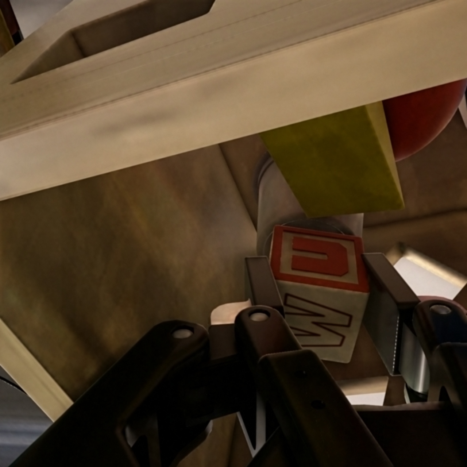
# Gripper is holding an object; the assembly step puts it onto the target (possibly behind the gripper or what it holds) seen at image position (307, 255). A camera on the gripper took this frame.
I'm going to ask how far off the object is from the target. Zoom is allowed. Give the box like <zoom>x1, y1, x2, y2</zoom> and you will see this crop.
<zoom>210, 130, 430, 350</zoom>
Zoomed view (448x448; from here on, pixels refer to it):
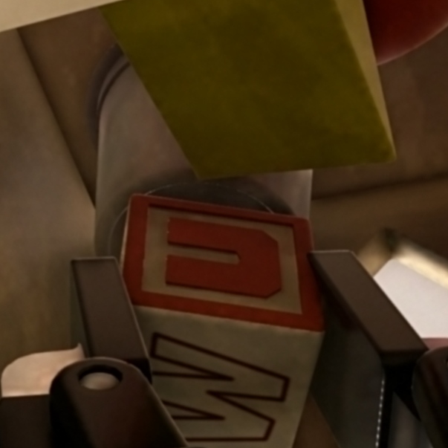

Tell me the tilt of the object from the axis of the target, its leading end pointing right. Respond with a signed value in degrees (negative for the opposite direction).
-2

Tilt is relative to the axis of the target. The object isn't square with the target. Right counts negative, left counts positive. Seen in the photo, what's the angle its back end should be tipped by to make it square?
2°

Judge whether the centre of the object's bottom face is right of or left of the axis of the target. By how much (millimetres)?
Right, 2 mm

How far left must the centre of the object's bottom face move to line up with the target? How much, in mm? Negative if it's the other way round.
+2

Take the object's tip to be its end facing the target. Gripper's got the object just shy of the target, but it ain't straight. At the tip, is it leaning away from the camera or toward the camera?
Away

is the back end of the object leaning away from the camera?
no

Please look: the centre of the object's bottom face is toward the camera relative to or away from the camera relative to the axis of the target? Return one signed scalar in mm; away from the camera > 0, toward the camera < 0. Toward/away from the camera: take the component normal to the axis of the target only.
0

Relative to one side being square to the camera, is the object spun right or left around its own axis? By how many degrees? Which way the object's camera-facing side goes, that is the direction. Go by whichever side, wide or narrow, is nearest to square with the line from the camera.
Right, 9°
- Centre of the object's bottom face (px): [205, 275]
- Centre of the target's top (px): [198, 255]
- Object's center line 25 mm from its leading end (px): [205, 371]
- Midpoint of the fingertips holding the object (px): [207, 312]
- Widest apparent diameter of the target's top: 214 px
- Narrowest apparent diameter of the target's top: 160 px
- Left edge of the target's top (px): [92, 248]
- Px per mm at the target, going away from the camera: 4.3
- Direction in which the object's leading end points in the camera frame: [0.12, -0.54, 0.83]
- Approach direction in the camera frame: [0.14, -0.62, 0.77]
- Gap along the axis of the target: 6 mm
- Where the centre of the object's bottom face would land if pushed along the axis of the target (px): [206, 254]
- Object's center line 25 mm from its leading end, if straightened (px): [200, 383]
